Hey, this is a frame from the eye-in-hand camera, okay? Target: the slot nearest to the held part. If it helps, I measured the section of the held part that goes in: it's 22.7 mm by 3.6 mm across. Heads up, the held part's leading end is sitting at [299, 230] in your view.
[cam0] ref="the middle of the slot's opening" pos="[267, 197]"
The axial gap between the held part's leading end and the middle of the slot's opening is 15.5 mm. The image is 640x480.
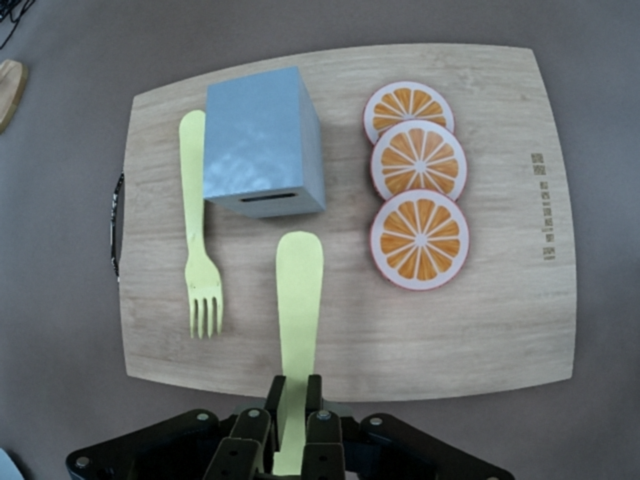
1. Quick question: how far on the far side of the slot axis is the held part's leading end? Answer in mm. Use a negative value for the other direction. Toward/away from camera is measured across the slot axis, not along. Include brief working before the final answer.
Leading end at [299, 230], slot at [267, 197]
Gap along the axis ≈ 15.5 mm
Pushed straight in, it lands at [297, 199]
Its miss has a component of 3.2 px to the far side
Scale that way ≈ 0.47 px/mm
Offset = 3.2 / 0.47 = 6.8 mm
=> 6.8
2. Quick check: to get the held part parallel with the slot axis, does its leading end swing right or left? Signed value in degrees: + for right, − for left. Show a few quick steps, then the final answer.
Leading end at [299, 230]
50 mm back along its center line: [300, 335]
If it were straight, that would be at [306, 335]
The difference has a component of 5.6 px left
At about 2.09 px/mm, that's 5.6 / 2.09 = 2.7 mm
Its back end leans asin(2.7 / 50) = 3° that way, so its leading end points right
=> -3
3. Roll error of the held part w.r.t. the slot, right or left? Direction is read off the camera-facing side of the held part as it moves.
right
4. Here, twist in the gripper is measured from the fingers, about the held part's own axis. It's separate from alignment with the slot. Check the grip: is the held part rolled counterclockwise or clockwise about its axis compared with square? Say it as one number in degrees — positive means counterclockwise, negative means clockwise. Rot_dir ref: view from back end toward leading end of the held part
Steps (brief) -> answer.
Across its leading end, its midline runs from [285, 231] to [313, 230]
Square in the fingers, that would run from [285, 231] to [313, 230]
So it's rolled about 0°
=> 0
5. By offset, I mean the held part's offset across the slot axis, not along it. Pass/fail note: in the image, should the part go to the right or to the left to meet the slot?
To the left
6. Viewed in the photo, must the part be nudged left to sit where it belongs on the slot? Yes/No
Yes
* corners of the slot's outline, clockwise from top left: [239, 199], [293, 192], [296, 196], [244, 202]
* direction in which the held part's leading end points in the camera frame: [-0.01, -1.00, 0.09]
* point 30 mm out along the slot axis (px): [270, 262]
